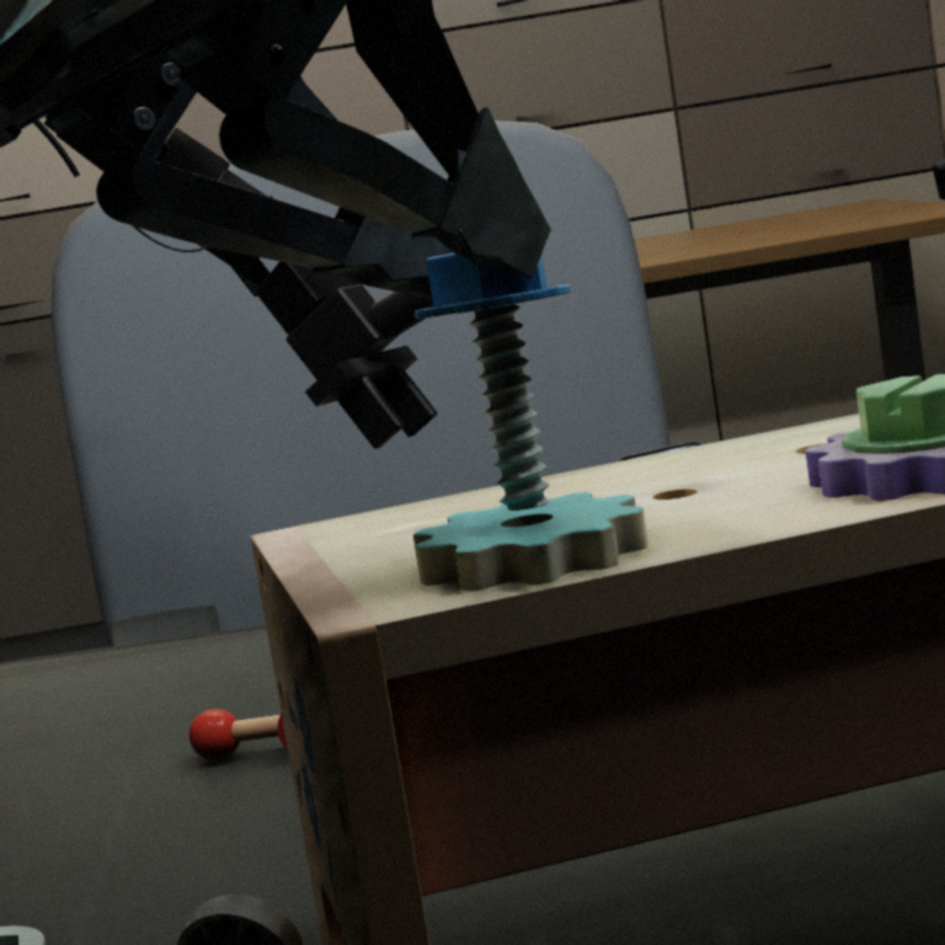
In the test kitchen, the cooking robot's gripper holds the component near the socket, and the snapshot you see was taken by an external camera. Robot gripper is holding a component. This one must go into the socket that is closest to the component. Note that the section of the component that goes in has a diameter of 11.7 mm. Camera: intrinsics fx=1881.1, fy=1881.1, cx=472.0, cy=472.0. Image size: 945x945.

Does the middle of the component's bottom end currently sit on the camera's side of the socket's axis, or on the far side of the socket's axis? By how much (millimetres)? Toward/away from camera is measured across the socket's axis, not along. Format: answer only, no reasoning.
Camera's side, 1.6 mm
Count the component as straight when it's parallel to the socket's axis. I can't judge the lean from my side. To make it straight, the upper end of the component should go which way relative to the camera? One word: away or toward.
toward
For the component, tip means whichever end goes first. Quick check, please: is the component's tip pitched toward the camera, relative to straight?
Yes
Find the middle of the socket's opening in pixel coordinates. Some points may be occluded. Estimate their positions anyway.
(526,520)
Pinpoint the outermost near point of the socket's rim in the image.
(527,525)
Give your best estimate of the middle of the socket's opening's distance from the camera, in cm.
42.6 cm
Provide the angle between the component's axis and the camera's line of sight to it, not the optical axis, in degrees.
83.2 degrees
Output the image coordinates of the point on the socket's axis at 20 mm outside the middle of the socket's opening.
(513,433)
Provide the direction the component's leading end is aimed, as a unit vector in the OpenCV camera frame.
[0.17, 0.98, 0.09]
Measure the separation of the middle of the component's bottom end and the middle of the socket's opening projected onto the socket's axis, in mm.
3.3 mm
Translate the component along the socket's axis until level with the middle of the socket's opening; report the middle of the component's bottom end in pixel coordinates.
(529,521)
